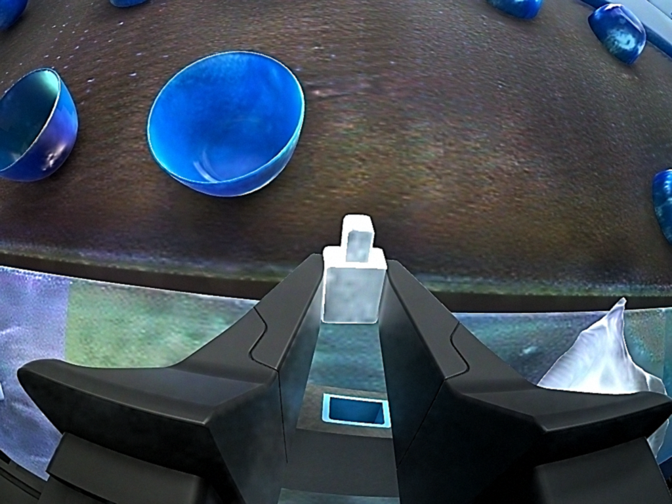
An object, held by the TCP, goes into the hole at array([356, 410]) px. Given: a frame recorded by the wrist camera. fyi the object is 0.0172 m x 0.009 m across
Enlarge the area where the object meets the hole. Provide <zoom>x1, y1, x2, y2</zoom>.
<zoom>130, 190, 440, 500</zoom>
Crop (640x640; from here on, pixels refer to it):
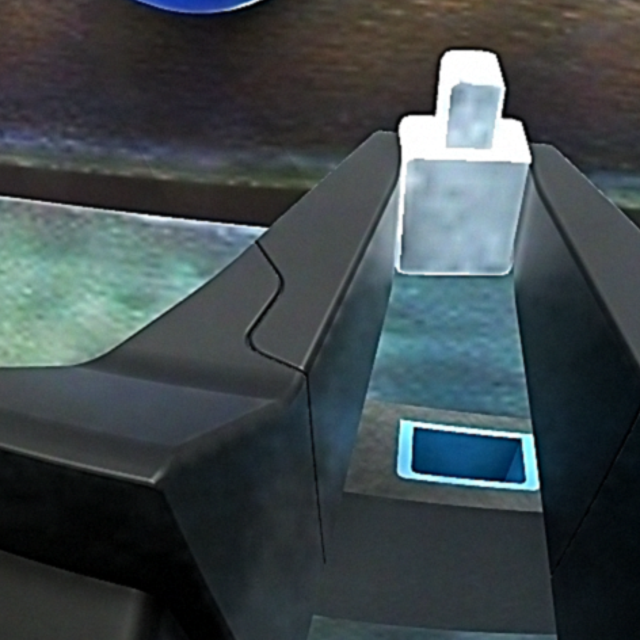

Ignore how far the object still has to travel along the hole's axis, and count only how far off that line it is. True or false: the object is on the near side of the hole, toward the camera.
False

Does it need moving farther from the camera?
No.

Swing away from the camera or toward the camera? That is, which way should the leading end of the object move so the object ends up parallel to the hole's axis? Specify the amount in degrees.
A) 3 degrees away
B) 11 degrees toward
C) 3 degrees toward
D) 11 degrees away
B

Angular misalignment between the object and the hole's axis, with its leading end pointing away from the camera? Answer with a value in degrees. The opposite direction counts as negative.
11

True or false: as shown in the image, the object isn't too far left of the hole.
False

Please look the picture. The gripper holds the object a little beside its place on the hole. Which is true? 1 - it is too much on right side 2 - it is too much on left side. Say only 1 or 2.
2

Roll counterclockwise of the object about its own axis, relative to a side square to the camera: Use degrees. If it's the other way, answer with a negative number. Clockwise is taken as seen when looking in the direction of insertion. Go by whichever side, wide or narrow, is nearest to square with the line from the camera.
9

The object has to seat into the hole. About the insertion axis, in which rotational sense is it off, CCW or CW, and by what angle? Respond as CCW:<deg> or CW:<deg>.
CCW:5

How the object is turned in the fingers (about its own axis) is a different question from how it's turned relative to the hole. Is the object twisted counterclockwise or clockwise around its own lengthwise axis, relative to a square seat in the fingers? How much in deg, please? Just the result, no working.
Counterclockwise, 5 degrees
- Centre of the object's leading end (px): (451, 255)
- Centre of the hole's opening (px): (468, 455)
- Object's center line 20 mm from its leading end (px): (464, 146)
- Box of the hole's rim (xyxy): [410, 426, 526, 484]
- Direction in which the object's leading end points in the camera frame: [-0.07, 0.84, 0.54]
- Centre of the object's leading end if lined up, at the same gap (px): (512, 316)
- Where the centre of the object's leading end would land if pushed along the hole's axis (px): (419, 393)
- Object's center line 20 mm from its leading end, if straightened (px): (477, 135)
